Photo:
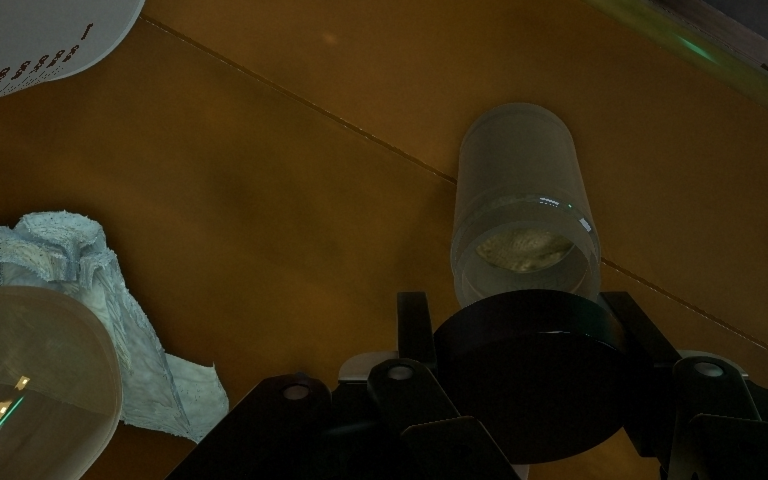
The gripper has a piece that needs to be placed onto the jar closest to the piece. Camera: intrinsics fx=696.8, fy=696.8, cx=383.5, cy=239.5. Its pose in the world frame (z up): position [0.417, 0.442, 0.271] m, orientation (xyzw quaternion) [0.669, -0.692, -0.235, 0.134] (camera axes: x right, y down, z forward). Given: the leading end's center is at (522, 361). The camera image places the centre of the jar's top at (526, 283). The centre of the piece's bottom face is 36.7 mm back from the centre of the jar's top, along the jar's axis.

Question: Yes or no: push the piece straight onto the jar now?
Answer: No. Tilt the piece's rear end 6 deg left and 10 deg to the near side, pivoting on its leading end. Shift the piece 2.1 mm right and 4.3 mm to the far side. Then guide it straight on.
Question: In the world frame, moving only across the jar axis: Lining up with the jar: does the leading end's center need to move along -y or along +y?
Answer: -y
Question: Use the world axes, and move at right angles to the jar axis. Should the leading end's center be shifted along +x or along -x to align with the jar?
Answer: -x
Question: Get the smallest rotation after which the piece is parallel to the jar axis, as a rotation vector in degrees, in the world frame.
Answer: [-7, 9, 0]
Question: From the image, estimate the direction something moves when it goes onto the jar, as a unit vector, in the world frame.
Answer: [0.00, 0.00, -1.00]
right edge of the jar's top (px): (601, 279)
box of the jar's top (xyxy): [455, 221, 601, 340]
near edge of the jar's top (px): (521, 220)
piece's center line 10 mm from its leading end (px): (530, 397)
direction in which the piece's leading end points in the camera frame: [0.00, -0.63, 0.77]
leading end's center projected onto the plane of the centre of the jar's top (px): (517, 270)
